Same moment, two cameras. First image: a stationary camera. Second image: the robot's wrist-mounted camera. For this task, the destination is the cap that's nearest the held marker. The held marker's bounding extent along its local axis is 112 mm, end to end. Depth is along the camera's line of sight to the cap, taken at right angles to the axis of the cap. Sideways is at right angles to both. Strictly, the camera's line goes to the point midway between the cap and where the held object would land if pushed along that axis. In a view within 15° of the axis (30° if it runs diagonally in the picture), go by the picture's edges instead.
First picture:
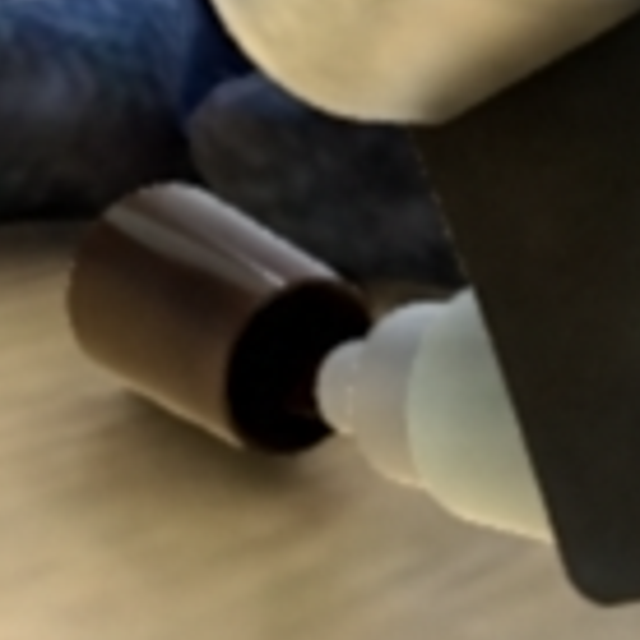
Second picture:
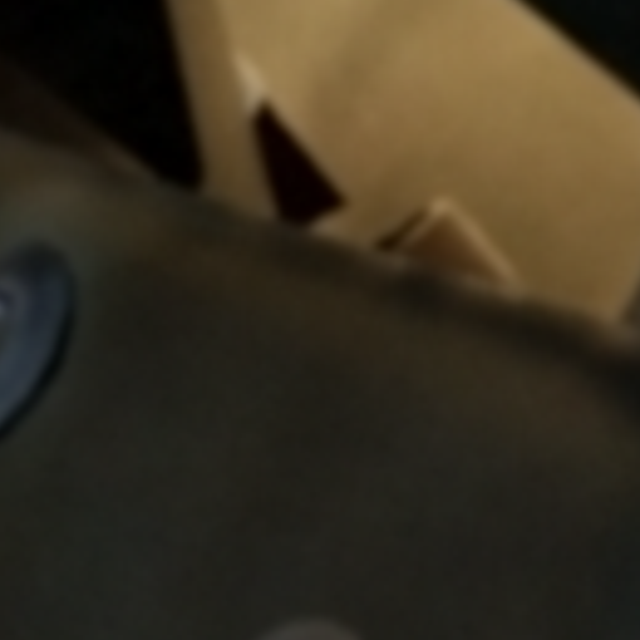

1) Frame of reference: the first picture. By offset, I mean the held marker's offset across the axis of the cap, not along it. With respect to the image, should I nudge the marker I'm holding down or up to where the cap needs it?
up

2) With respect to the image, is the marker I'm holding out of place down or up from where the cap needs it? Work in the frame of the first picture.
down

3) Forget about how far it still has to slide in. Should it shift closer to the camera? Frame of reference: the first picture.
No

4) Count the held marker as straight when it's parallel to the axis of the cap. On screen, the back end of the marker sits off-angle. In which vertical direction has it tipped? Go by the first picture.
Up

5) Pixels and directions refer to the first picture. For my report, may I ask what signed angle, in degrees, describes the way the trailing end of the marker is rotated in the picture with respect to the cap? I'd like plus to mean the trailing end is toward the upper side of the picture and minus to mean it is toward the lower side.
+15.1°
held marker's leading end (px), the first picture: [293, 388]
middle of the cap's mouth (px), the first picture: [302, 369]
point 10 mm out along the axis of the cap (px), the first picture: [382, 414]
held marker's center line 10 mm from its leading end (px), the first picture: [381, 397]
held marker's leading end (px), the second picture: [323, 237]
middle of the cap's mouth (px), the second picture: [311, 302]
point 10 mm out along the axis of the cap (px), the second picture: [171, 105]
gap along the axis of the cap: 2 mm
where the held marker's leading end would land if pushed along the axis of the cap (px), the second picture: [349, 273]
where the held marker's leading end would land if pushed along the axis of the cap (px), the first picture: [280, 380]
